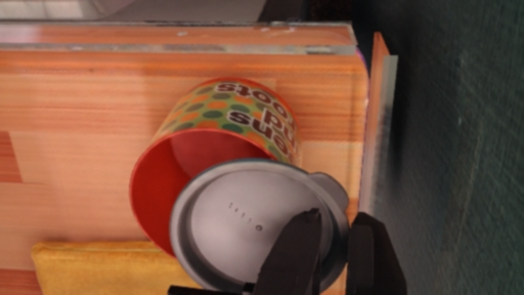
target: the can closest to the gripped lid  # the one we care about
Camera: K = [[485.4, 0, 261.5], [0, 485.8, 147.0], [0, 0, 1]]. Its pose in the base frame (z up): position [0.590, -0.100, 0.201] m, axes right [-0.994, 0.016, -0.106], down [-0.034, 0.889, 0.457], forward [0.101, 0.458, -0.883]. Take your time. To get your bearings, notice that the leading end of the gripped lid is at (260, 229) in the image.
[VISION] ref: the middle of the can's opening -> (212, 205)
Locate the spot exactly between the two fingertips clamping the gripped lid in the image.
(336, 237)
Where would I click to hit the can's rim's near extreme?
(228, 133)
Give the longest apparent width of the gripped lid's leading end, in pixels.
149 px
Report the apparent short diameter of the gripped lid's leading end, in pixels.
121 px
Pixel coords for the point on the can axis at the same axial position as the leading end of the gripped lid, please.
(211, 207)
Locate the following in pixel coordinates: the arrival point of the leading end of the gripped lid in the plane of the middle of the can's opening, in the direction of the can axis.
(260, 227)
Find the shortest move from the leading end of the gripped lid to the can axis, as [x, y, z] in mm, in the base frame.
[18.0, -9.0, 0.0]
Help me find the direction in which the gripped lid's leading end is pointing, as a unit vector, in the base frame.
[0.00, 0.01, -1.00]
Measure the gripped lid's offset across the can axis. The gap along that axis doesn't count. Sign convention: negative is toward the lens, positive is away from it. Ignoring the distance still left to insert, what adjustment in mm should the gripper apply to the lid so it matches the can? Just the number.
-4.3
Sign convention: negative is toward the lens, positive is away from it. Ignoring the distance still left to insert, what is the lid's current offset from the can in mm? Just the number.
4.3
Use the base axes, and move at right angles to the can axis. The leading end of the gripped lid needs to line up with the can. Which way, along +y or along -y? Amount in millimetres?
-y, 9.0 mm
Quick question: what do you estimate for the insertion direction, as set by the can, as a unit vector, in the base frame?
[0.00, 0.00, -1.00]
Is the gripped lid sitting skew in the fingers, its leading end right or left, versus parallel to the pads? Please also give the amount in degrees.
Left, 5 degrees
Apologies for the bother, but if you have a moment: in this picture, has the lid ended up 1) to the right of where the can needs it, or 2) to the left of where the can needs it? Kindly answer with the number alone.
1
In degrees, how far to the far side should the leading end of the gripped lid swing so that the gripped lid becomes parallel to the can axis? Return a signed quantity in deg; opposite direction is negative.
-1
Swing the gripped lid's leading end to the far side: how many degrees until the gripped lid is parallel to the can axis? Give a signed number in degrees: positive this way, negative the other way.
-1
